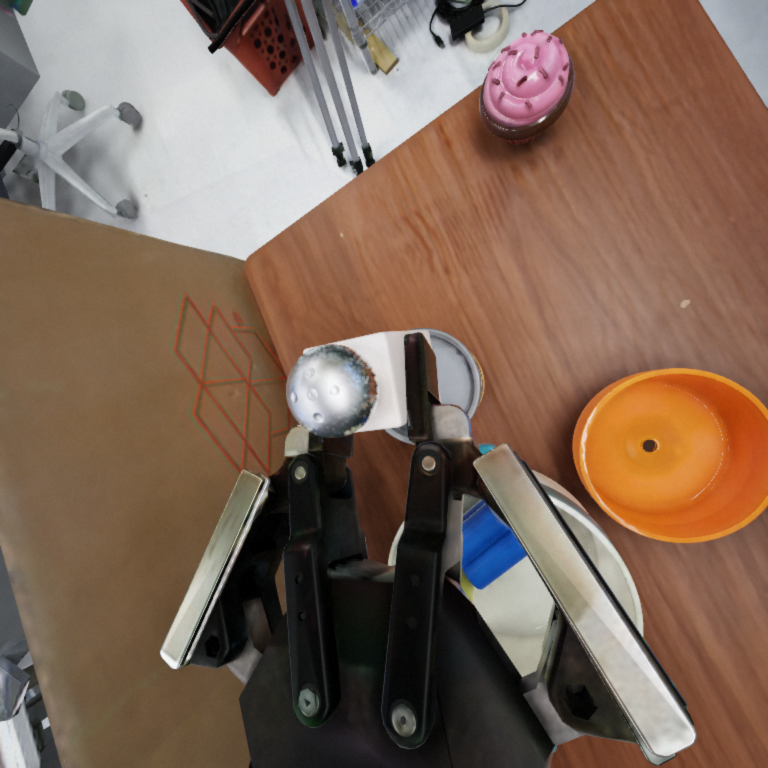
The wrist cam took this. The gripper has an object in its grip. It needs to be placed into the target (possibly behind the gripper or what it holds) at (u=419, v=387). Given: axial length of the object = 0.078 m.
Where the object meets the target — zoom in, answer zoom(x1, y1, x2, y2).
zoom(260, 270, 510, 520)
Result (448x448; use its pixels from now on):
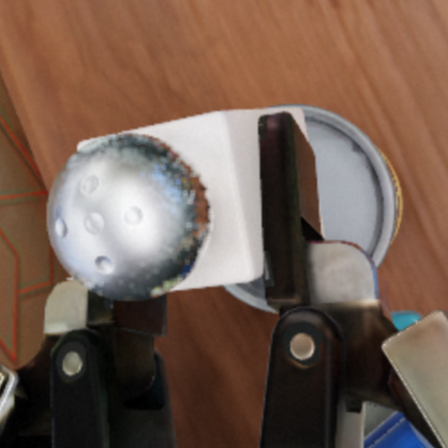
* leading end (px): (249, 187)
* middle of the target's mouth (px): (285, 209)
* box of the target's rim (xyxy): [198, 114, 382, 302]
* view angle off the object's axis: 16.4°
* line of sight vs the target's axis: 14.2°
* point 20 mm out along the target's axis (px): (268, 212)
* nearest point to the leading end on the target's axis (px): (253, 215)
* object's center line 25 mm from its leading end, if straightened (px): (215, 188)
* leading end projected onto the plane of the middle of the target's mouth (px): (281, 187)
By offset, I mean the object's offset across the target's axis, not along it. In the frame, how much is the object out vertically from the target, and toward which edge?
7.1 mm, toward the top edge
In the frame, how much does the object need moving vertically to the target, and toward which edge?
7.1 mm, toward the bottom edge
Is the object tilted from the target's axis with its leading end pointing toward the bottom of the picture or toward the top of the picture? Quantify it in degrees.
3.5° up
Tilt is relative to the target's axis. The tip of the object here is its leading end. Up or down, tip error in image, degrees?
Up 3.5°
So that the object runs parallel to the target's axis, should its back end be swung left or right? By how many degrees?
1.4° left
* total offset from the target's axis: 7.2 mm
